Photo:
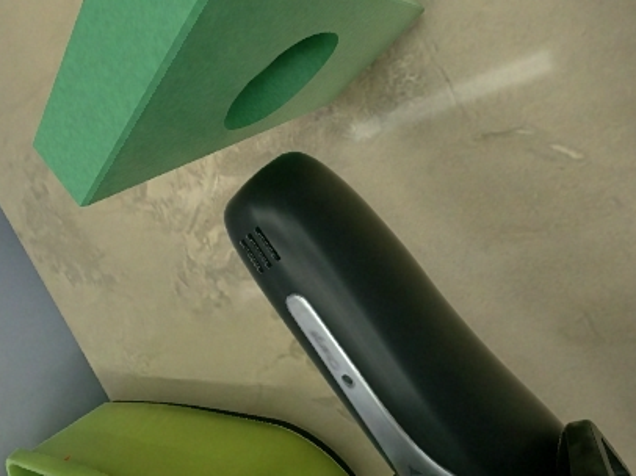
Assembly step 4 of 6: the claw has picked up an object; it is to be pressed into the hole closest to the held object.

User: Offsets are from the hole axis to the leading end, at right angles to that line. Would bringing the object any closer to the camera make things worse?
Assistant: No
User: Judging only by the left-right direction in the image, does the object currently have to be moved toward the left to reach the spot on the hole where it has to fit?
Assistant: No
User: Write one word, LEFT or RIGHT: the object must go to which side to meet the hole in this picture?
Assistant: RIGHT
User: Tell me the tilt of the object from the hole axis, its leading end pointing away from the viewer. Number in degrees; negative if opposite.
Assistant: -0.8
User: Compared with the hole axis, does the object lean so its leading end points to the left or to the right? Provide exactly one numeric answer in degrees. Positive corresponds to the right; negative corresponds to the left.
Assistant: -1.6
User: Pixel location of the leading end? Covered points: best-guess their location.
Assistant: (255, 175)
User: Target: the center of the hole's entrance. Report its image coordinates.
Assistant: (282, 84)
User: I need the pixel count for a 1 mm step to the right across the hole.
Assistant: 4.3
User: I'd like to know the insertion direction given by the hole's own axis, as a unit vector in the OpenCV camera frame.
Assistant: [-0.63, -0.77, 0.06]
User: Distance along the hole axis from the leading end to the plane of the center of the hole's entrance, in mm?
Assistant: 11.4 mm
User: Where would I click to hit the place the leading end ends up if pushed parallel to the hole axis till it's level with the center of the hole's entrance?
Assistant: (226, 140)
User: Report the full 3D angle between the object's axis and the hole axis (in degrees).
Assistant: 1.8
